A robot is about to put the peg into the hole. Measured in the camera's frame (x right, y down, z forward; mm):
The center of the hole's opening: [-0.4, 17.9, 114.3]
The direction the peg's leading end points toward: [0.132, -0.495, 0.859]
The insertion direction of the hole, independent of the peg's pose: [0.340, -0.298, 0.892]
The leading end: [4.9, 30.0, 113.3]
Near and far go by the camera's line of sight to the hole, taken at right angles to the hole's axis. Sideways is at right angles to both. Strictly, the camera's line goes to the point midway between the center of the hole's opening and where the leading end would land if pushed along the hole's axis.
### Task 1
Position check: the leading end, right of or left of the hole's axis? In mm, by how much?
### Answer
11.1 mm right
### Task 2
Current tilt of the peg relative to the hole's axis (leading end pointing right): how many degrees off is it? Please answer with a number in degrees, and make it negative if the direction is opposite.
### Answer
-16
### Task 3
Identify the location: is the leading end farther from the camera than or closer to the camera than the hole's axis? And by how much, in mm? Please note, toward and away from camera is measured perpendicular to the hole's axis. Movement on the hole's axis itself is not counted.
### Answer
6.7 mm farther
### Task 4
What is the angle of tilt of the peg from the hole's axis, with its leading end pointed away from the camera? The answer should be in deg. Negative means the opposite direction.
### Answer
-4
